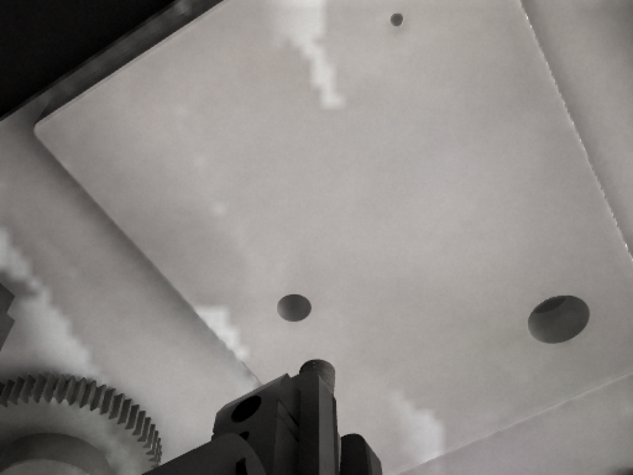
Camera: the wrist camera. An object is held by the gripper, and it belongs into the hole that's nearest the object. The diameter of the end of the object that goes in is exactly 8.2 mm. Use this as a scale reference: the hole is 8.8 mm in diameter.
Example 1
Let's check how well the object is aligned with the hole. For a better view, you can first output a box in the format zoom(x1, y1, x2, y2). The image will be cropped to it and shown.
zoom(180, 220, 400, 440)
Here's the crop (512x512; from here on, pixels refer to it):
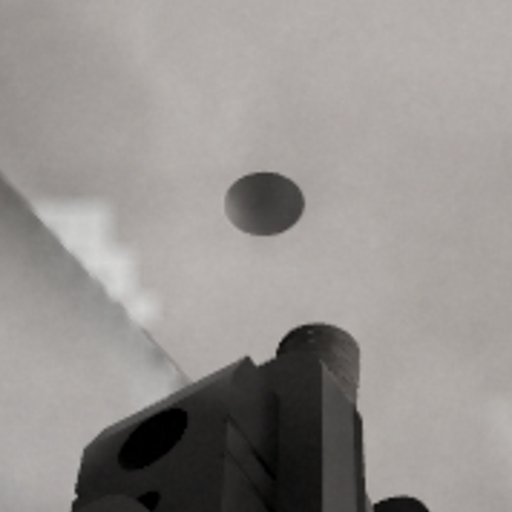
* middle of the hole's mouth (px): [263, 205]
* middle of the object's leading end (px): [318, 355]
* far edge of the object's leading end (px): [319, 387]
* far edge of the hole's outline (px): [265, 236]
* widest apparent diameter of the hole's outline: 79 px
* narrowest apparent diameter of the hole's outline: 62 px
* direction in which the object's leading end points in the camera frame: [0.08, -0.50, 0.86]
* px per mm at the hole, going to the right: 8.8
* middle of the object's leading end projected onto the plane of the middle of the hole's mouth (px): [304, 171]
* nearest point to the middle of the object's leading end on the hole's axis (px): [270, 391]

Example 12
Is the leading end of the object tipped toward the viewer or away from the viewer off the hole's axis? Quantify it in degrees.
away, 3 degrees

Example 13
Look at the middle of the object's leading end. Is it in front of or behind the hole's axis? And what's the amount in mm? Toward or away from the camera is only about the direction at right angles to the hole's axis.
in front, 4.5 mm

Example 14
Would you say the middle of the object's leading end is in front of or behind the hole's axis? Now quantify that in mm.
in front, 4.5 mm

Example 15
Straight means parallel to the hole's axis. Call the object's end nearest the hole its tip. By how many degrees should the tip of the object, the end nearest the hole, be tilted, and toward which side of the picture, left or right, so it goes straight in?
7° to the left
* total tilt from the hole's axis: 8 degrees
